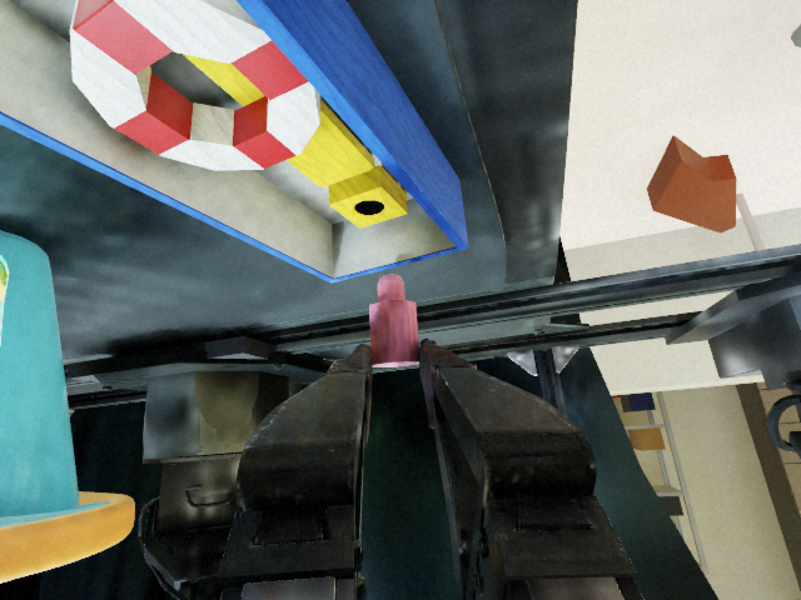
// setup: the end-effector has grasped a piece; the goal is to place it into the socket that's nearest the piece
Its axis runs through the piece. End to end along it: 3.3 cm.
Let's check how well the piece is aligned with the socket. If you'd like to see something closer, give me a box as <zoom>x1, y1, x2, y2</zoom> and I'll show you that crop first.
<zoom>260, 180, 480, 400</zoom>
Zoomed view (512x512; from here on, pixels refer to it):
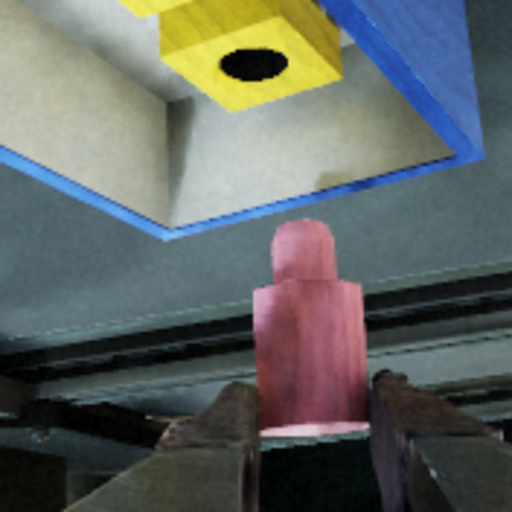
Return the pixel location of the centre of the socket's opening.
(254, 69)
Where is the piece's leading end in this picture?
(301, 226)
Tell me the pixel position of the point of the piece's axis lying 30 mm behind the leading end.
(313, 410)
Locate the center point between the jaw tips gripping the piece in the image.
(312, 404)
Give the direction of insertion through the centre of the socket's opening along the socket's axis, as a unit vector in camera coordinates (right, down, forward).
[-0.08, -0.95, 0.30]
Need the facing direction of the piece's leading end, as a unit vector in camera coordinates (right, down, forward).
[-0.07, -0.97, 0.25]
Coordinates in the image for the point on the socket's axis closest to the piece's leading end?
(262, 209)
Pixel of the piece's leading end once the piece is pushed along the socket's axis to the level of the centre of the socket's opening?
(292, 93)
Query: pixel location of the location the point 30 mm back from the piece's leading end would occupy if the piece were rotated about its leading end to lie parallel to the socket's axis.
(315, 408)
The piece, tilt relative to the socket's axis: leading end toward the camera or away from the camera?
Toward
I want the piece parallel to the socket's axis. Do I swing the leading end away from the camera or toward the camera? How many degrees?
Away, 3 degrees
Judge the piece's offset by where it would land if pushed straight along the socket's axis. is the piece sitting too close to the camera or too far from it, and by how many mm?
too far from the camera, 8.6 mm
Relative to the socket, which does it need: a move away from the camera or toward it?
toward
